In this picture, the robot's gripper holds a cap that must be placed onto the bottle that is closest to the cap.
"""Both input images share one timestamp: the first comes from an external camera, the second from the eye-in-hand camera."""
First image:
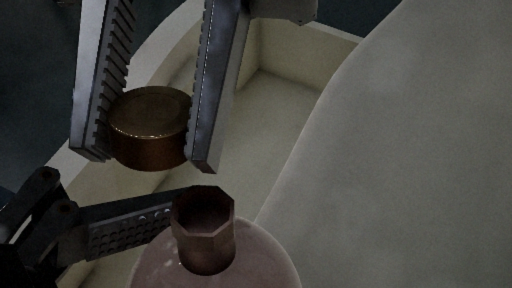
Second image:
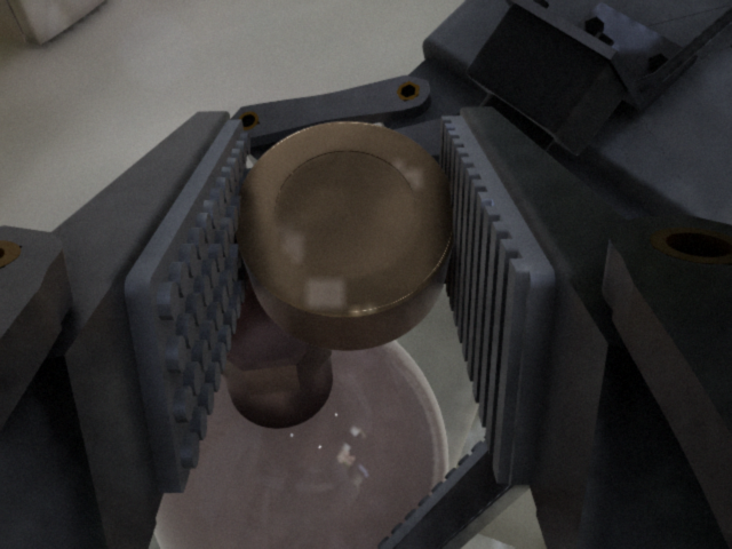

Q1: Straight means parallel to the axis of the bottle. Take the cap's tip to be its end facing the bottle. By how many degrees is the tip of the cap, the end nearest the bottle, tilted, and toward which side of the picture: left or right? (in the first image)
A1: 3° to the left
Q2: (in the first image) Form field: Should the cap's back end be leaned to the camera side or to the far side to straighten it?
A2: The back end should be leaned 10° to the camera side.
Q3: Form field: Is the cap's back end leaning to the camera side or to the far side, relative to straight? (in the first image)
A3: The back end leans 10° to the far side.
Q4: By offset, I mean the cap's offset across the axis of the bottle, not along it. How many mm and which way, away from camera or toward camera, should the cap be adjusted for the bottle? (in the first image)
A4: 11.1 mm toward the camera.
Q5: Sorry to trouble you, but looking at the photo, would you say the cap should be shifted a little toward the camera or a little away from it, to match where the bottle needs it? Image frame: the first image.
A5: toward
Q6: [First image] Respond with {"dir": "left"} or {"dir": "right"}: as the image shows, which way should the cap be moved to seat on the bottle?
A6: {"dir": "right"}
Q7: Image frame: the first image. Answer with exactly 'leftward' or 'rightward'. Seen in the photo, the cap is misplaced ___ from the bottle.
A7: leftward
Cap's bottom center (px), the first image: x=155, y=144
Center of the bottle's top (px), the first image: x=202, y=210
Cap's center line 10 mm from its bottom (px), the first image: x=152, y=120
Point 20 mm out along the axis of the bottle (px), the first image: x=198, y=174
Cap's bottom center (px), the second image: x=348, y=258
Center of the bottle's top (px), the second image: x=266, y=313
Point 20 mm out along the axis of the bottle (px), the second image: x=250, y=248
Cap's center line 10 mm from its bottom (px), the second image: x=346, y=226
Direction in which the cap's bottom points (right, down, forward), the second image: [0.00, 0.41, 0.91]
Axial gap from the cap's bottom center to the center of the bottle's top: 25.4 mm
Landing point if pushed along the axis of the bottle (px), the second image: x=352, y=342
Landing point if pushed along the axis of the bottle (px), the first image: x=163, y=191
